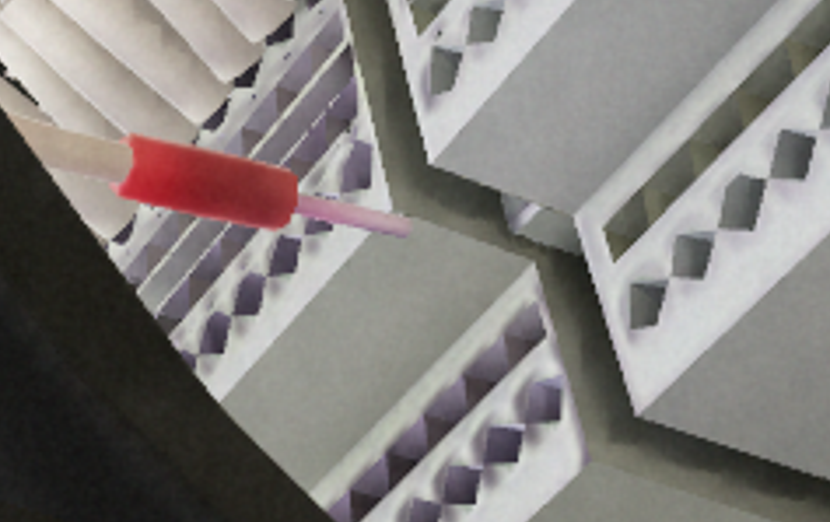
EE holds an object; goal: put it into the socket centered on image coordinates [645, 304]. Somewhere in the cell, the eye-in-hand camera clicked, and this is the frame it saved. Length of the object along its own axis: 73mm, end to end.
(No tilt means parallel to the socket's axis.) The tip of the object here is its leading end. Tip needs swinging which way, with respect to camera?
Toward the camera.
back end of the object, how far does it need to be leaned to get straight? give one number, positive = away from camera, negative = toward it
+5°
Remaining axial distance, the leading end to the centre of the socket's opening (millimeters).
22 mm
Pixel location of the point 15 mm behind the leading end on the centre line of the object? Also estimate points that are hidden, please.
[206, 155]
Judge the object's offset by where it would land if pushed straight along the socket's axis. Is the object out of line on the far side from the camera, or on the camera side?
On the camera side, 7 mm.
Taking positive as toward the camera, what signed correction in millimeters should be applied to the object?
-7 mm
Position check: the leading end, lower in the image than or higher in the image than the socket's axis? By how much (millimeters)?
0 mm
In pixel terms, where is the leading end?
[407, 229]
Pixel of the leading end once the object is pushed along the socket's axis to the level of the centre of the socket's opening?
[702, 331]
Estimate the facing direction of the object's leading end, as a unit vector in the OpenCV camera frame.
[0.88, 0.33, 0.35]
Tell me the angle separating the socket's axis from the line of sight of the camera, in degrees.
55
